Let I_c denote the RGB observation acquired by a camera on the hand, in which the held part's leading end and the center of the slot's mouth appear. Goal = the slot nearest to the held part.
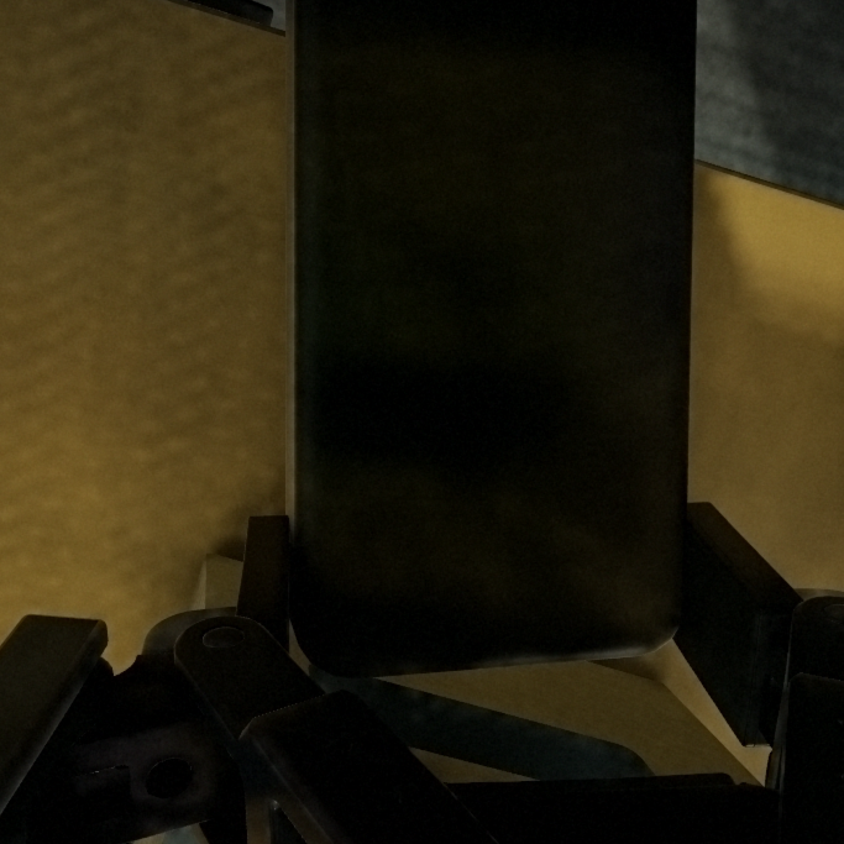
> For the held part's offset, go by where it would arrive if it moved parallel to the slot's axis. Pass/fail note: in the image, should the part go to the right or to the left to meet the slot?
To the right
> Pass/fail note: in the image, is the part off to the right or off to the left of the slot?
Off to the left
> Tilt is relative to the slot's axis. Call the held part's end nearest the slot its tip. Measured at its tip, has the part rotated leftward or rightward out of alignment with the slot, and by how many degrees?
Rightward, 20°
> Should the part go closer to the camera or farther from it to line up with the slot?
Farther
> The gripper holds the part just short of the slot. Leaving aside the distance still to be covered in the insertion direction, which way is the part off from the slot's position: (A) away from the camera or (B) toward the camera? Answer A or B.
B
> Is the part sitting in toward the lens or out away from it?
in
